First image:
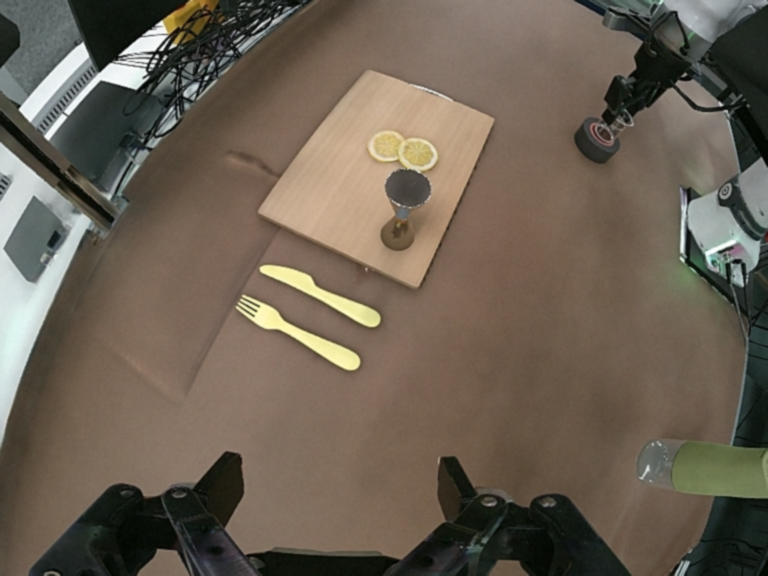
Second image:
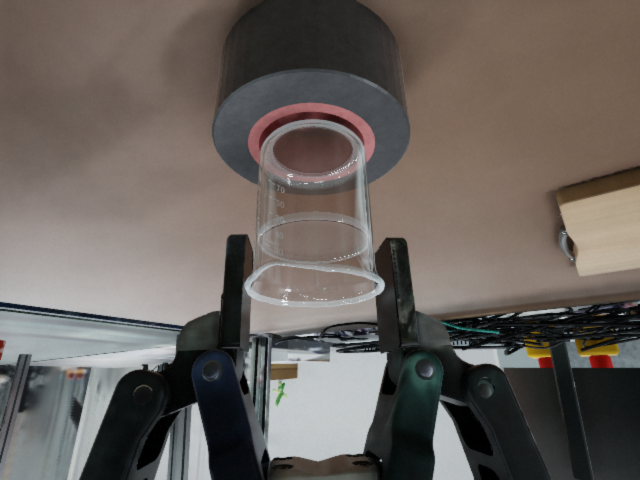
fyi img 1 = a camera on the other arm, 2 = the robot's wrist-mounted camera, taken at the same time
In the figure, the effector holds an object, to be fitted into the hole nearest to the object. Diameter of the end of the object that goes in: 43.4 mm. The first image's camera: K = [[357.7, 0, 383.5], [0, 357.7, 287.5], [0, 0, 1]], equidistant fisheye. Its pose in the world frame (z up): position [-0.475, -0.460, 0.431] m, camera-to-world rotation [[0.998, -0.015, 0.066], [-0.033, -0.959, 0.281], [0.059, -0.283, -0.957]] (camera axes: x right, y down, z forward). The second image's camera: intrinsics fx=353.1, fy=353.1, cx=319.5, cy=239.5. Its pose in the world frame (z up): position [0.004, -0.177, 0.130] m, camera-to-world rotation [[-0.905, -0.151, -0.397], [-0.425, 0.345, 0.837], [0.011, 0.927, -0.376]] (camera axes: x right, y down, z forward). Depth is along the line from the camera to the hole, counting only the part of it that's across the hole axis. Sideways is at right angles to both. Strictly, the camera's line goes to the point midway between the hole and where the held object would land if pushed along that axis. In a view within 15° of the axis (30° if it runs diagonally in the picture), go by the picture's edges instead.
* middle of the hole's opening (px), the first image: [602, 134]
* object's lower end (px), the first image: [603, 134]
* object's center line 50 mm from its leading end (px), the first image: [618, 117]
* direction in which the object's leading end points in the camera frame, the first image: [-0.06, 0.26, 0.96]
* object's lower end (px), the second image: [313, 150]
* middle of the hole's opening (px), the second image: [311, 148]
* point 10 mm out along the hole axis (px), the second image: [311, 168]
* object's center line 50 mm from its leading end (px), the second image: [314, 263]
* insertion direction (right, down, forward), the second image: [-0.01, -0.93, 0.38]
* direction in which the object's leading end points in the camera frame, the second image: [-0.02, -0.92, 0.40]
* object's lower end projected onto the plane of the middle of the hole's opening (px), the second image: [313, 146]
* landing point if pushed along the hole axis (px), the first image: [602, 134]
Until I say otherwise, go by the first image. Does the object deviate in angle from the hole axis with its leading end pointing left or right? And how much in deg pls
left, 1 degree
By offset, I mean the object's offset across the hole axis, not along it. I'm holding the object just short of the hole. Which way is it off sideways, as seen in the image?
Right.
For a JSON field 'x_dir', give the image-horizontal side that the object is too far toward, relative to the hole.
right
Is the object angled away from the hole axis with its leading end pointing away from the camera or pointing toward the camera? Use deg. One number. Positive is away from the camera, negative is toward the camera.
1
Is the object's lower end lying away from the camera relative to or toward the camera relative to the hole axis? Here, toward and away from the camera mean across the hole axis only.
toward
